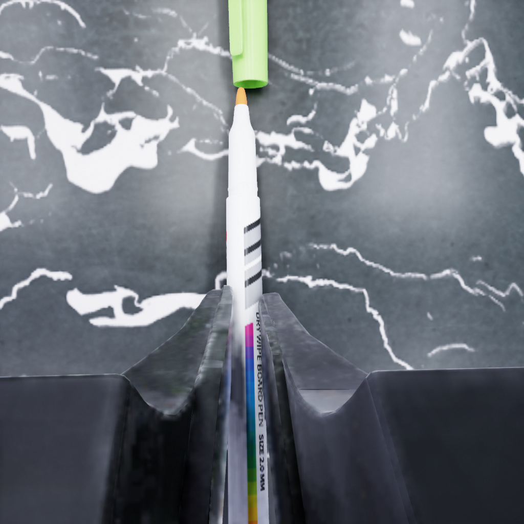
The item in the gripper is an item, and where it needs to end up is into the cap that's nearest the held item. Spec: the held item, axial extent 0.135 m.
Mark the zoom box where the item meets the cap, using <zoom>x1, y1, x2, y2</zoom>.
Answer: <zoom>170, 50, 310, 190</zoom>
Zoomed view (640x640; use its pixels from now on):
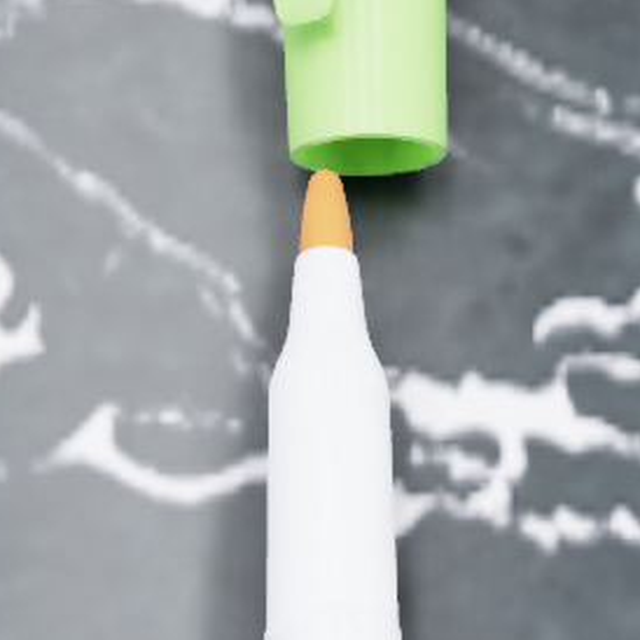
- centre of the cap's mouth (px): (368, 156)
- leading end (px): (325, 172)
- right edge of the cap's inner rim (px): (436, 154)
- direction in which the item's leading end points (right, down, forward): [-0.02, -0.98, 0.20]
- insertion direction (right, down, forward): [-0.03, -1.00, -0.07]
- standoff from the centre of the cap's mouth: 2 mm
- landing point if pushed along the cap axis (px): (324, 145)
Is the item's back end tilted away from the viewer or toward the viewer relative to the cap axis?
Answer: toward
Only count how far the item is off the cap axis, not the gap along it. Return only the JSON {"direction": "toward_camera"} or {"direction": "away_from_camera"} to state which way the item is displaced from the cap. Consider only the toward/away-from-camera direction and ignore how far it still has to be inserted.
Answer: {"direction": "toward_camera"}
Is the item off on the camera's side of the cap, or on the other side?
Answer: the camera's side
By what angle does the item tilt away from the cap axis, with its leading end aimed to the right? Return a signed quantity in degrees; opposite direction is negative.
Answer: 0
